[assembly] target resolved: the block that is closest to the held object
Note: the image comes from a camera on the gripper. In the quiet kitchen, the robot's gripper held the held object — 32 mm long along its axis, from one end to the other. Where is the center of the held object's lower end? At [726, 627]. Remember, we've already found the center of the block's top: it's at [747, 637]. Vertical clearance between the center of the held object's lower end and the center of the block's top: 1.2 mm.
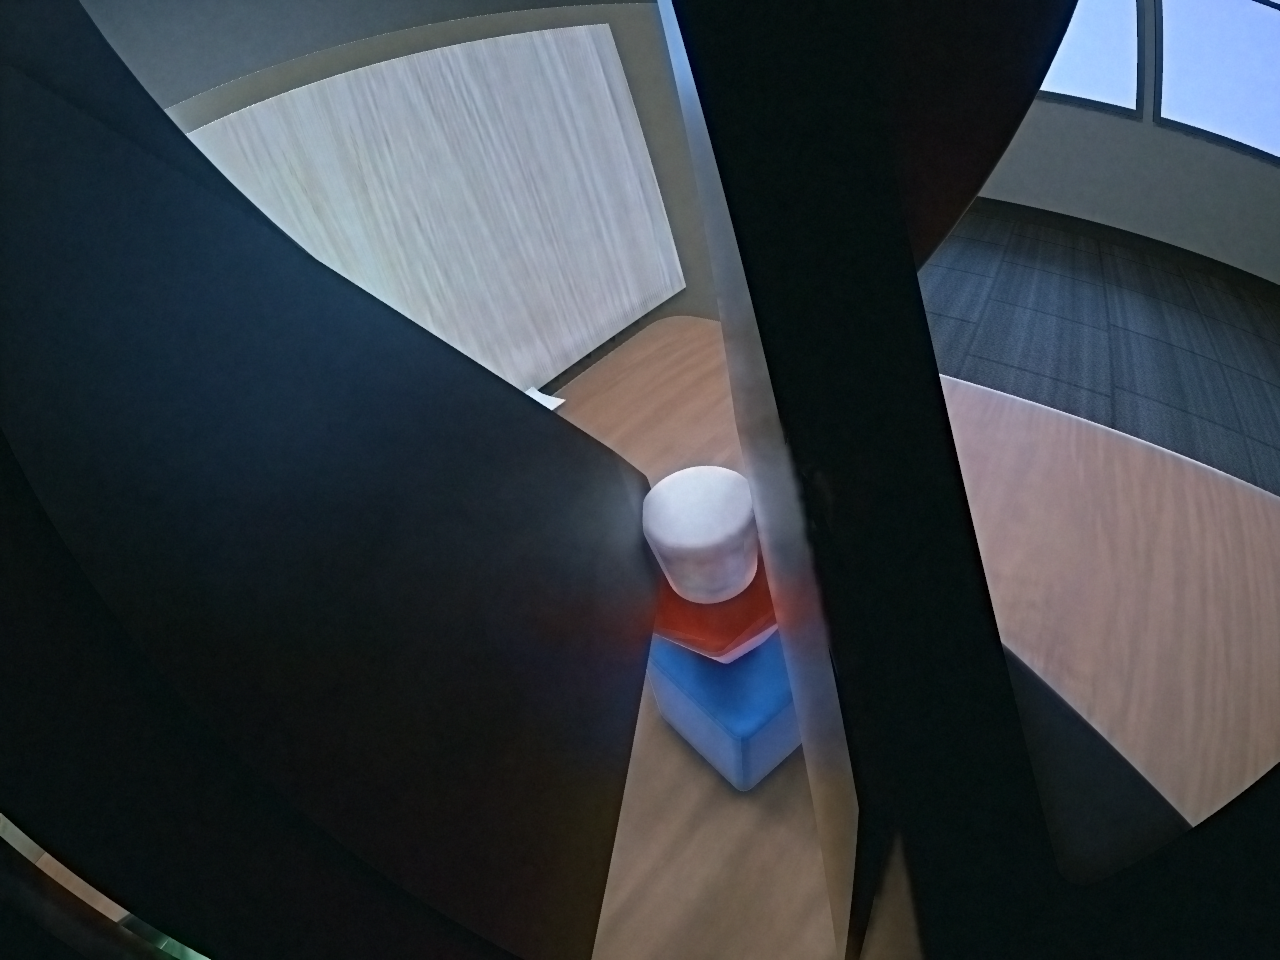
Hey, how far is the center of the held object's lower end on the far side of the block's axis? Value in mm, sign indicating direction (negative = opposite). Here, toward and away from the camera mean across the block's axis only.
2

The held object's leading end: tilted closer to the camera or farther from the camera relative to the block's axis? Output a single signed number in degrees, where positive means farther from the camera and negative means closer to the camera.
0.5

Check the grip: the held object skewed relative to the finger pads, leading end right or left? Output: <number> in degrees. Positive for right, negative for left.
-2.3

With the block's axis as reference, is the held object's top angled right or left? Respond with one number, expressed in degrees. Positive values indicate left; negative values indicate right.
4.2

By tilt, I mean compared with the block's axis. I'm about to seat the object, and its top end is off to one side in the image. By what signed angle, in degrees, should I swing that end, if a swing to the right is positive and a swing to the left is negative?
4.2°
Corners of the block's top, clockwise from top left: [634, 641], [750, 551], [860, 628], [741, 742]
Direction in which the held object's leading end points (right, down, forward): [0.24, 0.73, 0.63]
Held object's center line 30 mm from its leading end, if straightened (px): [714, 510]
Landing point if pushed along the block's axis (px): [726, 631]
